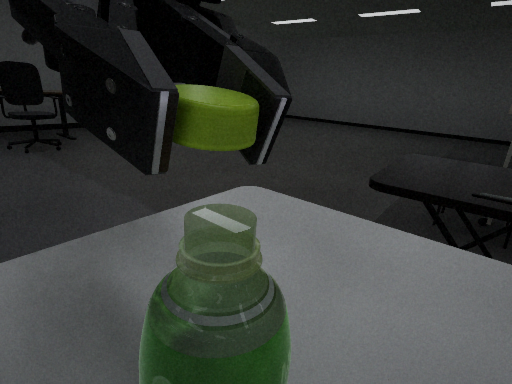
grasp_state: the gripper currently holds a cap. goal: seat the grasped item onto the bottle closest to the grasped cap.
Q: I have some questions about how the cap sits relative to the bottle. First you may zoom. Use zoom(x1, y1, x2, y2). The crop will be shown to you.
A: zoom(90, 90, 310, 310)
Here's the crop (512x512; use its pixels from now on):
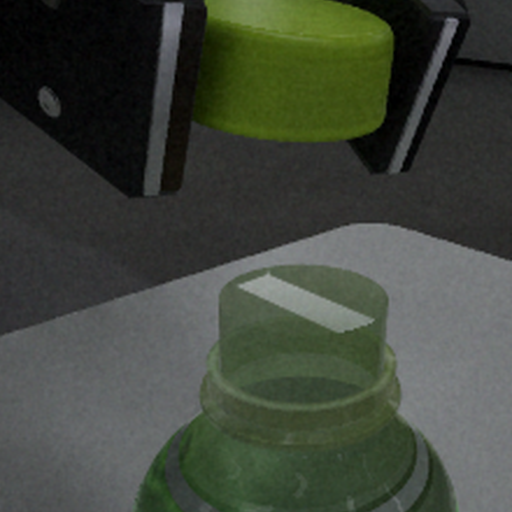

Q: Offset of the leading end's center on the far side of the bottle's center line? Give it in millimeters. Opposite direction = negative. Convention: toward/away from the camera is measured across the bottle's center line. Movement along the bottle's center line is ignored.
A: -0.3

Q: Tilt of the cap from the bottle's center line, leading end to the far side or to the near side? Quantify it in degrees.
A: 9 degrees to the far side

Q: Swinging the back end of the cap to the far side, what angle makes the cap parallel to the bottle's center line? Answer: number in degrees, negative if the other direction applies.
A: 9

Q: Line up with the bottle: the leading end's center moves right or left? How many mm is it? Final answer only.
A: 4.7 mm right

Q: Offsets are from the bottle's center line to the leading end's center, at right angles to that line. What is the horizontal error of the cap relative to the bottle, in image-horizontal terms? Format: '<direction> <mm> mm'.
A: left 4.7 mm

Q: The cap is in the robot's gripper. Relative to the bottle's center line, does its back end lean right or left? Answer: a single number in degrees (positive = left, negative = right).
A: -4

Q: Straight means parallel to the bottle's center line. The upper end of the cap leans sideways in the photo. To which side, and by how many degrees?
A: Right, 4°
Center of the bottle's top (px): (304, 295)
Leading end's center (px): (276, 101)
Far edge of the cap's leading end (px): (280, 71)
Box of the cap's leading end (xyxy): [161, 69, 384, 142]
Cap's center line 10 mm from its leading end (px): (282, 27)
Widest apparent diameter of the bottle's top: 171 px
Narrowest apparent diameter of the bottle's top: 71 px
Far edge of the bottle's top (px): (304, 264)
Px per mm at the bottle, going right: 6.6
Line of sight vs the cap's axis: 72 degrees
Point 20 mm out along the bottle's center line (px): (308, 168)
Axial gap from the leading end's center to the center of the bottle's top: 29.3 mm
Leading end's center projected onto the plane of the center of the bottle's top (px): (273, 296)
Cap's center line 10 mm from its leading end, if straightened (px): (277, 25)
